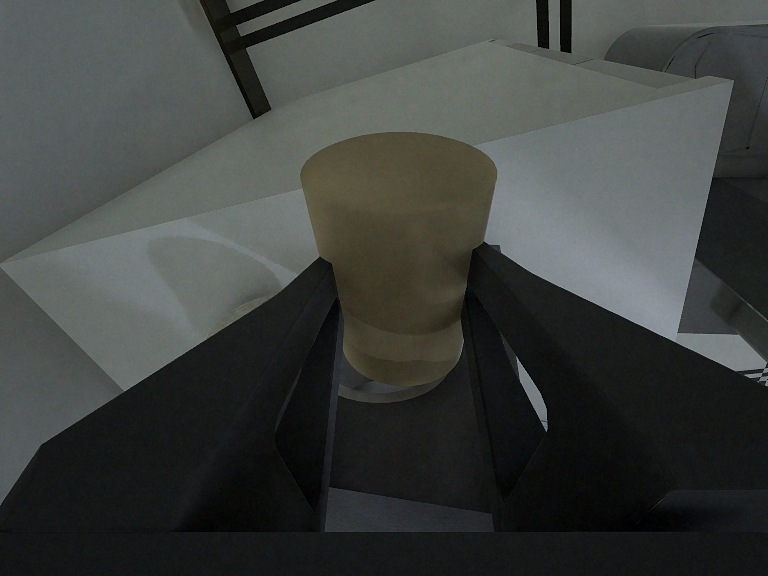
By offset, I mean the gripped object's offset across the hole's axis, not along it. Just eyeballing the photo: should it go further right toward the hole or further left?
It should go further left.

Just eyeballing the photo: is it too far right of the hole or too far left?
It's too far right.

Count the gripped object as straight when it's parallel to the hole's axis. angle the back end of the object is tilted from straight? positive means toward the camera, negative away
+13°

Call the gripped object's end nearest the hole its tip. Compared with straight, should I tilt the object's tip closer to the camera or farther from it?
Closer to the camera.

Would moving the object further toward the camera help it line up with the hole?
No

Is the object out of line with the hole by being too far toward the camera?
Yes
